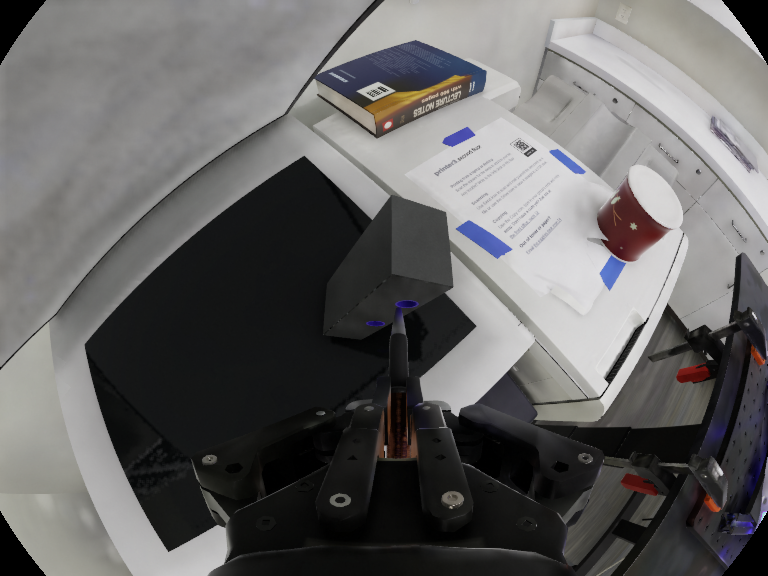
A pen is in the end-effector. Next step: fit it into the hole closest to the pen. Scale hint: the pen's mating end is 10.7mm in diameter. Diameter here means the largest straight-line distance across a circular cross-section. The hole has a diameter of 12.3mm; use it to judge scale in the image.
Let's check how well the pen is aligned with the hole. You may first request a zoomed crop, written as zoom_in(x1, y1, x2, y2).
zoom_in(350, 270, 450, 370)
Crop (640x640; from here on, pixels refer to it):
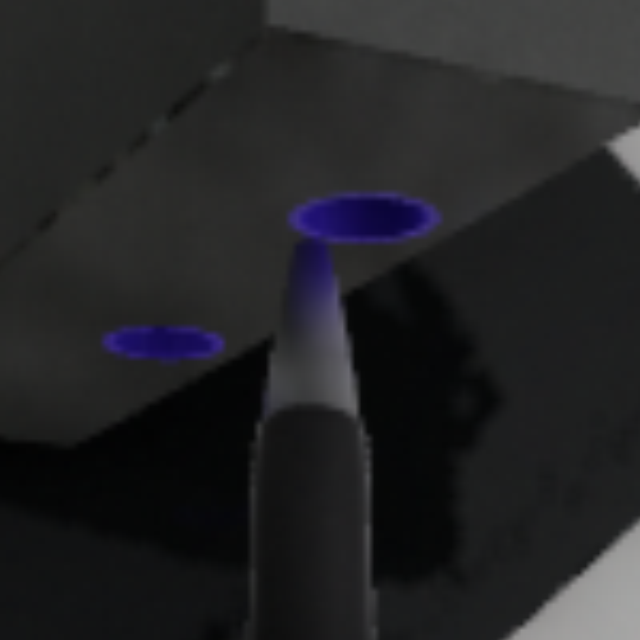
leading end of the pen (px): (310,247)
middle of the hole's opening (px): (364,218)
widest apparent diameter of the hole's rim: 127 px
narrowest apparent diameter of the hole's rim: 42 px
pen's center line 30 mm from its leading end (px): (311,537)
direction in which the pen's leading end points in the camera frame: [0.02, -0.83, 0.56]
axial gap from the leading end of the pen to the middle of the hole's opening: 2.3 mm
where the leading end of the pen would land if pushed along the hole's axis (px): (310,225)
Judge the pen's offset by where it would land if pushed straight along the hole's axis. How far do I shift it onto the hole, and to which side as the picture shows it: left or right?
5.2 mm to the right
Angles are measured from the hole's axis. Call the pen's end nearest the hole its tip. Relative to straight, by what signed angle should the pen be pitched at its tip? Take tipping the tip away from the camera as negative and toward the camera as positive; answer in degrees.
+11°
